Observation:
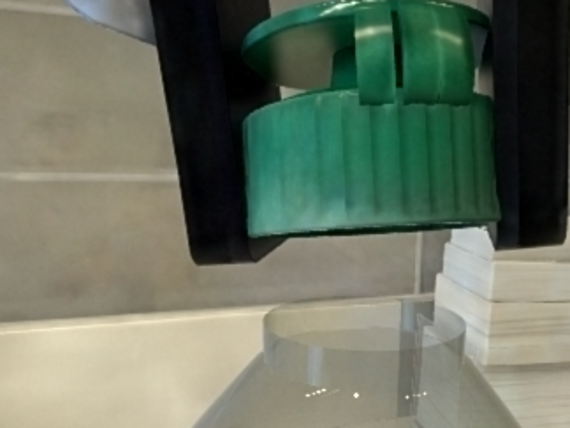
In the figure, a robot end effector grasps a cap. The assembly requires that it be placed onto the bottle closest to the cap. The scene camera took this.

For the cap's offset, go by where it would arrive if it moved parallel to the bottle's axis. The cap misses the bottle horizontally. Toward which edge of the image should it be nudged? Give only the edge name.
left
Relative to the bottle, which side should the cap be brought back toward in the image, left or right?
Left
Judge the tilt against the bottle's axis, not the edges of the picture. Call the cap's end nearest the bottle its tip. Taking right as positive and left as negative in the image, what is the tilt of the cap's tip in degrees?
5°
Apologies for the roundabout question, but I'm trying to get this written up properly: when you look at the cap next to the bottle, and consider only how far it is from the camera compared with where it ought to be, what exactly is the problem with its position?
It's too far from the camera
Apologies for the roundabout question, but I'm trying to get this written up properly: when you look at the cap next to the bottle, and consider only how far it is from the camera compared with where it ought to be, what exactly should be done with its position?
Move it closer to the camera
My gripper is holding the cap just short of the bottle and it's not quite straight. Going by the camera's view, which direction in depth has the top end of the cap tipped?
Away from the camera
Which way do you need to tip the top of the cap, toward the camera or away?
toward
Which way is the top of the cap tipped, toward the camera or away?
away
